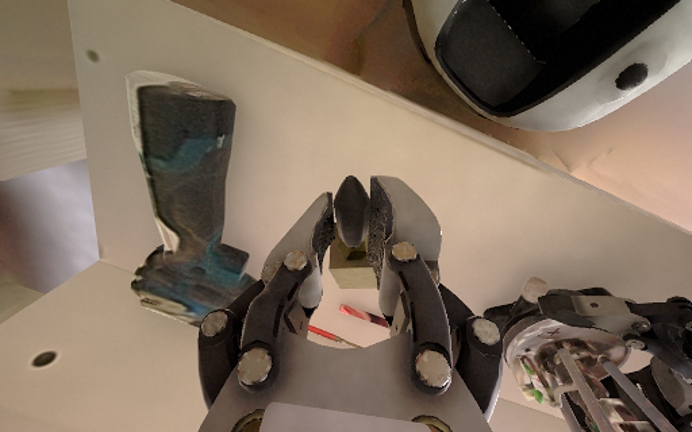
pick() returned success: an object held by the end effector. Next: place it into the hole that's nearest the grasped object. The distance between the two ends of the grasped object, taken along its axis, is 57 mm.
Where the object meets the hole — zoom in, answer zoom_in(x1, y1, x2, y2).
zoom_in(280, 130, 420, 270)
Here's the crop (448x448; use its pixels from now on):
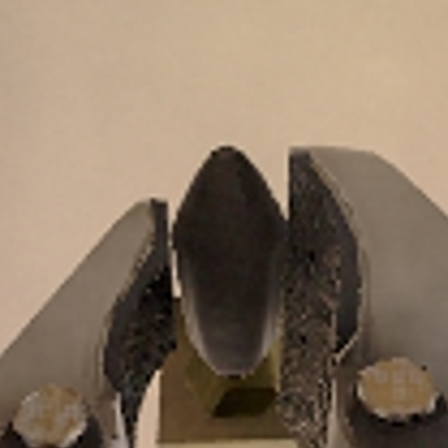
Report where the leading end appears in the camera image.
(234, 368)
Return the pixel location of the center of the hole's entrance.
(235, 371)
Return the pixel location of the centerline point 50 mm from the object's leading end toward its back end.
(228, 186)
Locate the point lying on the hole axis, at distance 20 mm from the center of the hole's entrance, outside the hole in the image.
(223, 326)
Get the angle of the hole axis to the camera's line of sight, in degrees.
25°
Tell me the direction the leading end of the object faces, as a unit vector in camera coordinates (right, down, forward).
[0.04, 0.65, 0.76]
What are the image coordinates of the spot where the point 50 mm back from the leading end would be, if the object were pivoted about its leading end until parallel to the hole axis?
(196, 228)
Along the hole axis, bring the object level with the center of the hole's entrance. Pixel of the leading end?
(236, 374)
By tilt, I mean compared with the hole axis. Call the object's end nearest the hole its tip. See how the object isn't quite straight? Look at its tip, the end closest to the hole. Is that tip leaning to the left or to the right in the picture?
Left
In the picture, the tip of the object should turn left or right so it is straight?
right
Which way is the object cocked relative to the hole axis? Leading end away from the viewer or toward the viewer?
Toward
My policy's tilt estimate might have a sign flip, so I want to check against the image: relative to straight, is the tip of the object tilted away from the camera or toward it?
The tip is tilted toward the camera.
